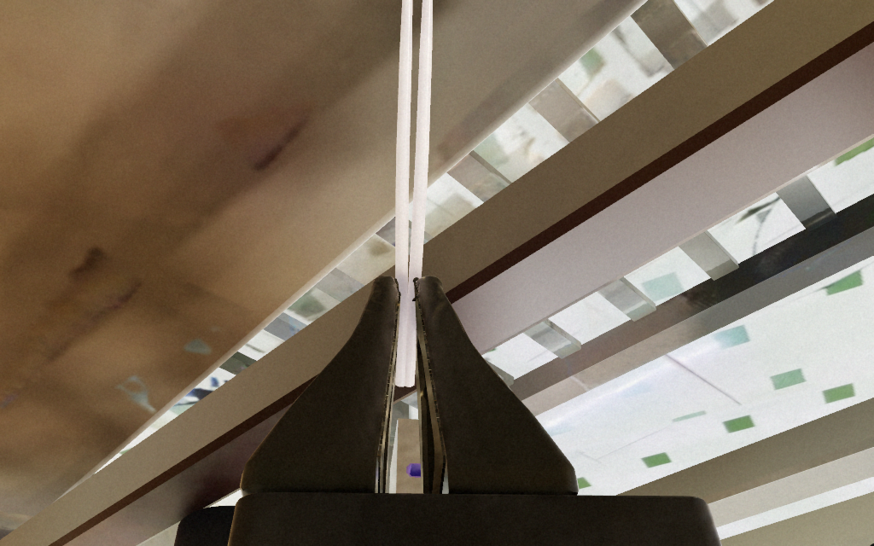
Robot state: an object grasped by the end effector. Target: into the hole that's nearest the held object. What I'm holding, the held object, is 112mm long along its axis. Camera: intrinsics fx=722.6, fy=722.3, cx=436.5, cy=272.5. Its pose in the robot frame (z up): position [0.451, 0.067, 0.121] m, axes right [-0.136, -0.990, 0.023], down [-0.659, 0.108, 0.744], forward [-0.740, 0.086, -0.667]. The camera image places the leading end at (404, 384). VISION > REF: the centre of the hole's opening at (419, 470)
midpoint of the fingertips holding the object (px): (407, 292)
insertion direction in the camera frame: [-0.11, 0.67, 0.74]
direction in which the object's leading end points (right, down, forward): [-0.04, 0.93, 0.35]
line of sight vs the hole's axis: 27.2°
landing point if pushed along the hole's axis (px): (392, 470)

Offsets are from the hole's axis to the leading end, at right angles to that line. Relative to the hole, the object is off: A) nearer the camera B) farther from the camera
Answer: A

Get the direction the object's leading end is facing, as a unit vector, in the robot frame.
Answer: [-0.87, 0.18, 0.46]

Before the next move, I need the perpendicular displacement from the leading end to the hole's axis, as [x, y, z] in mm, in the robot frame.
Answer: [-2.1, -8.2, -0.2]

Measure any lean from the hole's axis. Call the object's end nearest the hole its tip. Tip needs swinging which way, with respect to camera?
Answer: Away from the camera.

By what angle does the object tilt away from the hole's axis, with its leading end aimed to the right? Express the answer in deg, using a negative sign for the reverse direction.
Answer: 6.8

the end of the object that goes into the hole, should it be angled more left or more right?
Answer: left

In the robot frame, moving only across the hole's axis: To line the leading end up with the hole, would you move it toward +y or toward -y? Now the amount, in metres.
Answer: -y, 0.0082 m
